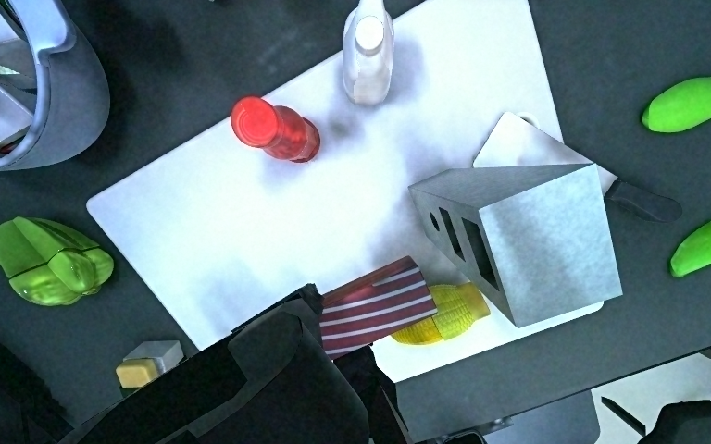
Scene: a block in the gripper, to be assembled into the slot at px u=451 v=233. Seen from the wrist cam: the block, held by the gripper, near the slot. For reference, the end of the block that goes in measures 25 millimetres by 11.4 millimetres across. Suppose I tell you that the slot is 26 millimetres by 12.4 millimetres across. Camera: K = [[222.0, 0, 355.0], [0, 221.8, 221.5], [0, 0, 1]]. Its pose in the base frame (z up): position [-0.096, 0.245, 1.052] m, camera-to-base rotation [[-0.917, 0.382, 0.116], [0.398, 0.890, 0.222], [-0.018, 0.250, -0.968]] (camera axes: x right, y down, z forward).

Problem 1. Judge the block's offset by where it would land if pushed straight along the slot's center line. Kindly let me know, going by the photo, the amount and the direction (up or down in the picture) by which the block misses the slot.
Down, 15.8 mm
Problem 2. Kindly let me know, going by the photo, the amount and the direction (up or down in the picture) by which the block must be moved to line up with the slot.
Up, 15.8 mm
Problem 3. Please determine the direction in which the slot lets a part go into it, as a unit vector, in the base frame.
[-1.00, 0.00, 0.00]
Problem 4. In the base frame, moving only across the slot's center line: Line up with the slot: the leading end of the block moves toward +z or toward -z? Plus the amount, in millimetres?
-z, 13.1 mm
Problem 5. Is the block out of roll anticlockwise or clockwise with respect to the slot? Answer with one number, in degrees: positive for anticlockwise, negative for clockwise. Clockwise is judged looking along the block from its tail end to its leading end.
-1
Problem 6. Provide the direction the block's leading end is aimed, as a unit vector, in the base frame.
[-1.00, -0.03, -0.08]
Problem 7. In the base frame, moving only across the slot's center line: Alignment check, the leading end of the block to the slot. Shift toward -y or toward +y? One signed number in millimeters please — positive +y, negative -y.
-10.8
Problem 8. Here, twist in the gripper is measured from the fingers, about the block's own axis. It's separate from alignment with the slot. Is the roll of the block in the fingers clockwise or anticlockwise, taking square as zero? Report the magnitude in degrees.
0°
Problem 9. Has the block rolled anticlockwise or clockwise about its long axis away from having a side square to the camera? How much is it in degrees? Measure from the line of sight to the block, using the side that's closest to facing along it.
Clockwise, 33°
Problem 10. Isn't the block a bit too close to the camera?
Yes
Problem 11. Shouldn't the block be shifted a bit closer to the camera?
No
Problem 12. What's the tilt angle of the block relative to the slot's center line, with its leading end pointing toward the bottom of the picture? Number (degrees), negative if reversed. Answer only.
-4
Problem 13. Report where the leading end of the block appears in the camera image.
(424, 282)
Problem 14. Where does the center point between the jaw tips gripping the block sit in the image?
(326, 319)
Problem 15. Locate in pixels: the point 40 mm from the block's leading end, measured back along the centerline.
(341, 320)
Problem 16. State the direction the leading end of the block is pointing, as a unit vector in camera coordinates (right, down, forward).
[0.90, -0.43, -0.05]
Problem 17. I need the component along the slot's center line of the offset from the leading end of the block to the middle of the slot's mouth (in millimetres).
21.1 mm
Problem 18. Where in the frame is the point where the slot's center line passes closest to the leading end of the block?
(409, 250)
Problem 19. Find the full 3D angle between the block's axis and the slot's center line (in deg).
5°
